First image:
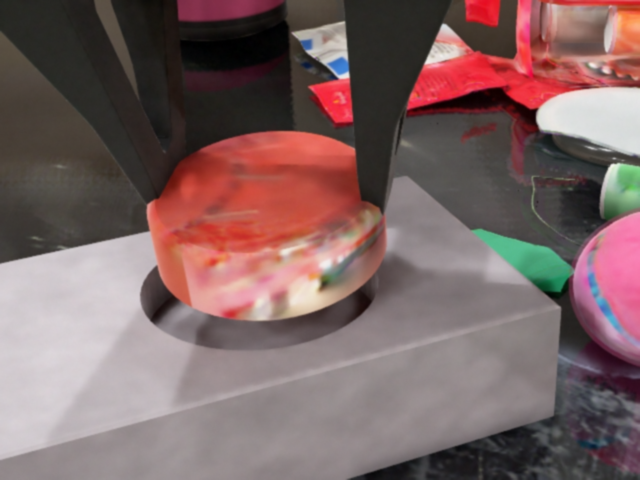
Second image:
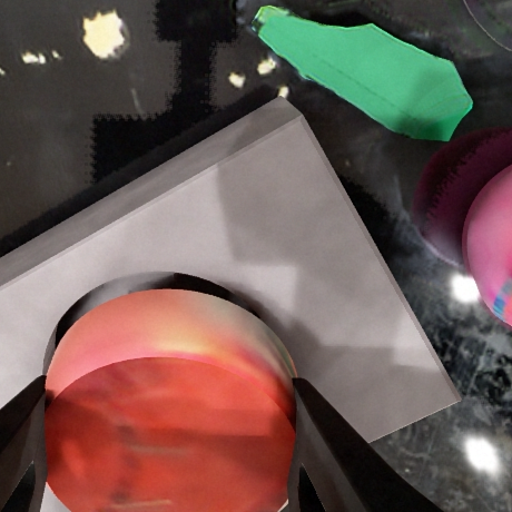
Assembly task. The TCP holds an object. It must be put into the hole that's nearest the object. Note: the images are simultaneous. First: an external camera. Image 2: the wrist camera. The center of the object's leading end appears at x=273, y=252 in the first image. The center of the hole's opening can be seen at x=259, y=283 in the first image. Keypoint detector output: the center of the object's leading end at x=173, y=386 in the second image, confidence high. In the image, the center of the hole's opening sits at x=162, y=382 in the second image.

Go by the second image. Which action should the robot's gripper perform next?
Tilt the object's back end 8° to the near side, pivoting on its leading end. Move the object 2.6 mm left and 3.8 mm to the far side. Then push it straight in.
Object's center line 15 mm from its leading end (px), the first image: x=265, y=198
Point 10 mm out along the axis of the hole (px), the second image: x=159, y=412
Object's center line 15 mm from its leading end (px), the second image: x=168, y=446
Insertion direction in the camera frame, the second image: [0.03, -0.24, 0.97]
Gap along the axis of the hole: 6.2 mm
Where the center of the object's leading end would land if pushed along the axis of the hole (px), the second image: x=174, y=368
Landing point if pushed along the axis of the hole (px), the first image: x=274, y=276
